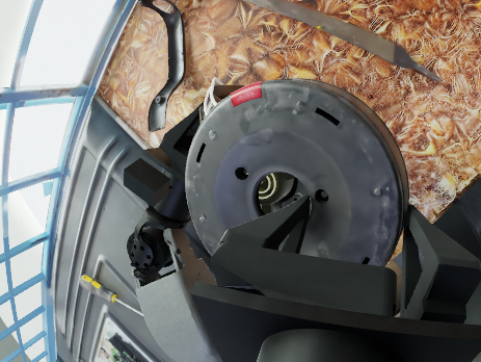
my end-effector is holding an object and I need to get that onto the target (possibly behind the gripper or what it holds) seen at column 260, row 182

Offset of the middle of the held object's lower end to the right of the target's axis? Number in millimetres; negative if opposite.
+30.8
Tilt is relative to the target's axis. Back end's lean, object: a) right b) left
b
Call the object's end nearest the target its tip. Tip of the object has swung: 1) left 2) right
2
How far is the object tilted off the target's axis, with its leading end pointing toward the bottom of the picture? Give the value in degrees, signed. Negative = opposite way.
-2
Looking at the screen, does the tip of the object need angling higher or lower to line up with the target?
Lower
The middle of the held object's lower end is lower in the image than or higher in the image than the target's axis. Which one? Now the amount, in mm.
Lower, 3.1 mm
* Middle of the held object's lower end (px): (295, 192)
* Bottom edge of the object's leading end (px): (298, 286)
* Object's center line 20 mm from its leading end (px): (283, 201)
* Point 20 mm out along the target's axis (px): (248, 188)
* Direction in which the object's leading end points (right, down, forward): [0.33, -0.34, 0.88]
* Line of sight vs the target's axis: 28°
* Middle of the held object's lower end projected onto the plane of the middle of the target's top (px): (299, 189)
